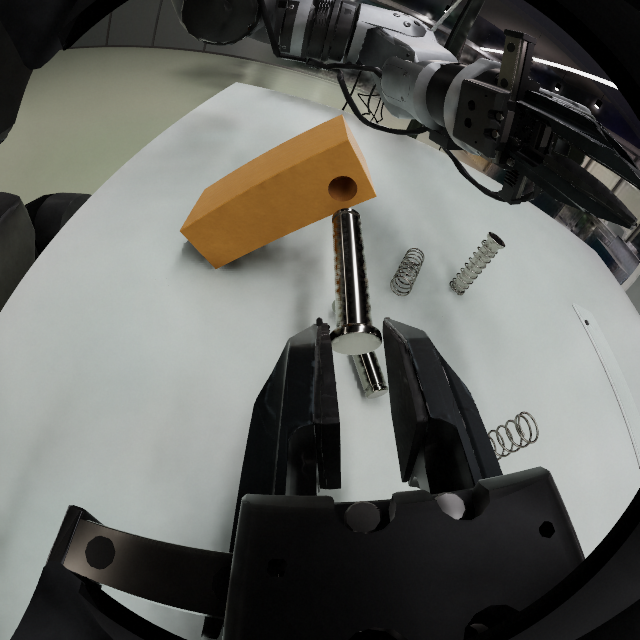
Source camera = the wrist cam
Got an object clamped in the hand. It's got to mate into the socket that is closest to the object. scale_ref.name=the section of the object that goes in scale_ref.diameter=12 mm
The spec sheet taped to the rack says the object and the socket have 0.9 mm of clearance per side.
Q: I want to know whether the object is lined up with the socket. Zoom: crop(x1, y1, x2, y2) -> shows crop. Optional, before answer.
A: crop(280, 140, 450, 310)
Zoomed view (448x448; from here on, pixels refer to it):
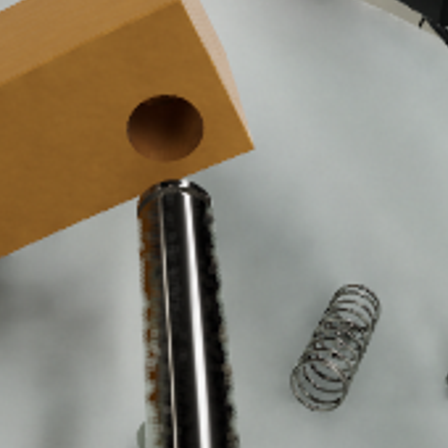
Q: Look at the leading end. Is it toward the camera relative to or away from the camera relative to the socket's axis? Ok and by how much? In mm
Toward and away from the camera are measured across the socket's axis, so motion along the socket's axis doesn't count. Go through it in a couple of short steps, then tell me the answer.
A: Leading end at (174, 205), socket at (165, 129)
Gap along the axis ≈ 22.9 mm
Pushed straight in, it lands at (167, 140)
Its miss has a component of 11.0 px away from the camera
Scale that way ≈ 4.83 px/mm
Offset = 11.0 / 4.83 = 2.3 mm
Answer: away, 2.3 mm
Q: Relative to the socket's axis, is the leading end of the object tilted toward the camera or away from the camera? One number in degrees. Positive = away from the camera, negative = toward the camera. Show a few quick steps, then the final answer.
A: If it were straight, the object would be seen about 32° from end-on
It's seen about 42° from end-on
Its rear end leans 42 - 32 = 10° away from the camera, so its leading end points toward the camera
Answer: -10
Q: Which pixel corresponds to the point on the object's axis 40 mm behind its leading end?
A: (191, 413)
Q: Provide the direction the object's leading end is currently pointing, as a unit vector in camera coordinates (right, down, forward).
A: [-0.01, -0.87, 0.49]
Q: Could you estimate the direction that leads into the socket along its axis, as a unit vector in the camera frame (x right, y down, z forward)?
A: [0.01, -0.77, 0.64]
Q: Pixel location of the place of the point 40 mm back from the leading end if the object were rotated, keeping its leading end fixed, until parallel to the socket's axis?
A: (191, 376)
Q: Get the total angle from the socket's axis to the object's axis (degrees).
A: 10 deg
